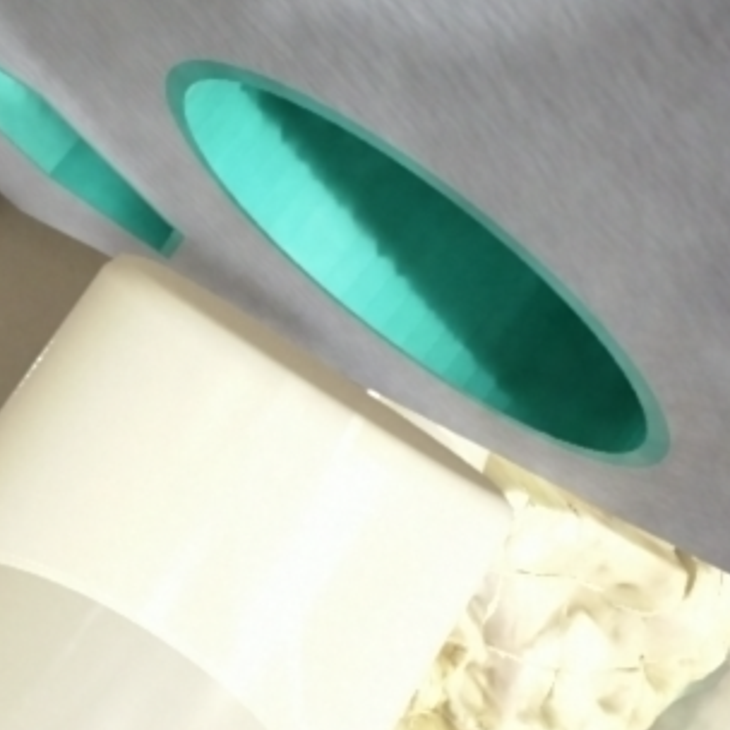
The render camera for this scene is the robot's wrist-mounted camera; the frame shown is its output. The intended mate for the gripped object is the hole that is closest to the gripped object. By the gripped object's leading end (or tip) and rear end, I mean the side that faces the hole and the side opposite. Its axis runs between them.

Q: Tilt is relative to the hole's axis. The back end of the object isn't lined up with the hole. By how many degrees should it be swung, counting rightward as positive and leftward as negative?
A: -5°
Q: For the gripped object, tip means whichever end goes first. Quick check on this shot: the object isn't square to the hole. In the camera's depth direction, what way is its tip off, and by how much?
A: Toward the camera, 11°
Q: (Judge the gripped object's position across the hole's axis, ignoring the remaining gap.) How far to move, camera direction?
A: 12.5 mm toward the camera.
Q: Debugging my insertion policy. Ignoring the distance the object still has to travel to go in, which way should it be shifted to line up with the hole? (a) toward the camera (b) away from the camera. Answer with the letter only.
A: a
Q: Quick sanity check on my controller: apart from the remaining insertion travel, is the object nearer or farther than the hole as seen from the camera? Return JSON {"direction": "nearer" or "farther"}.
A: {"direction": "farther"}
